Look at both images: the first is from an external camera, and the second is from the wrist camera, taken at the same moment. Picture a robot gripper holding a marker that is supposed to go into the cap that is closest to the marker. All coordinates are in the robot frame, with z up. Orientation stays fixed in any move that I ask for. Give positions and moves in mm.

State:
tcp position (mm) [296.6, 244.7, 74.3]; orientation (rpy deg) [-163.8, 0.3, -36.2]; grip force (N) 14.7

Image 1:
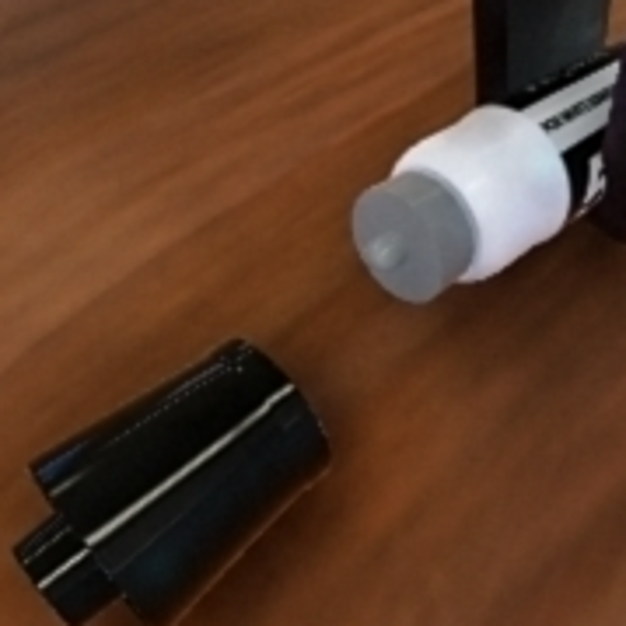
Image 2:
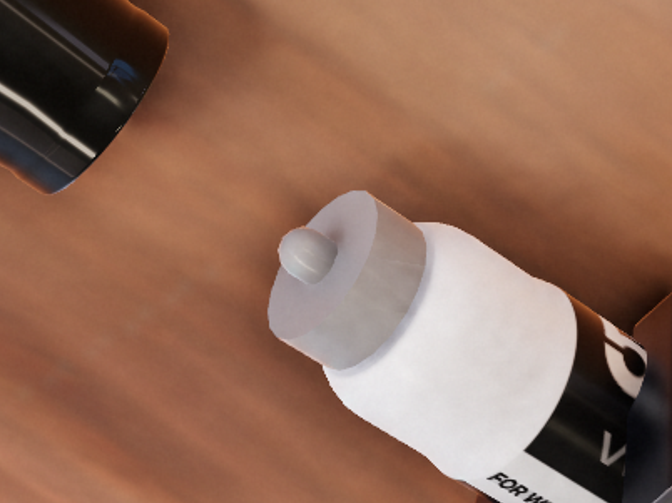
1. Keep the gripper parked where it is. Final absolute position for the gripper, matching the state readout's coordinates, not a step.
[296.6, 244.7, 74.3]
